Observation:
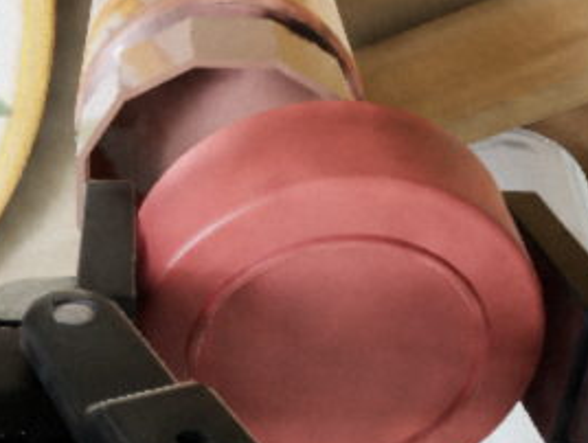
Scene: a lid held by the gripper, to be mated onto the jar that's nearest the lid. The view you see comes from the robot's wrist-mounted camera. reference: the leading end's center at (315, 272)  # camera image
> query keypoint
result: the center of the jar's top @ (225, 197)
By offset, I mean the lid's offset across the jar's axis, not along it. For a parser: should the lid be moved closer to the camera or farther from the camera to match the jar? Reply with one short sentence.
It should be moved closer to the camera.

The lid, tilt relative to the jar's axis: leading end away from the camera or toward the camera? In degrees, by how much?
toward, 0.4°

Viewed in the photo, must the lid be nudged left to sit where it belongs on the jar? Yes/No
Yes

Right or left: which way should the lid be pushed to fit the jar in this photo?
It should be pushed to the left.
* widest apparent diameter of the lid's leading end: 391 px
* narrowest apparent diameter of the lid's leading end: 310 px
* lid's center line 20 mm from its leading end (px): (337, 361)
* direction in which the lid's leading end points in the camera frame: [0.00, -0.55, 0.84]
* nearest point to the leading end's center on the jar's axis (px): (233, 268)
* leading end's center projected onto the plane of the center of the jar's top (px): (299, 200)
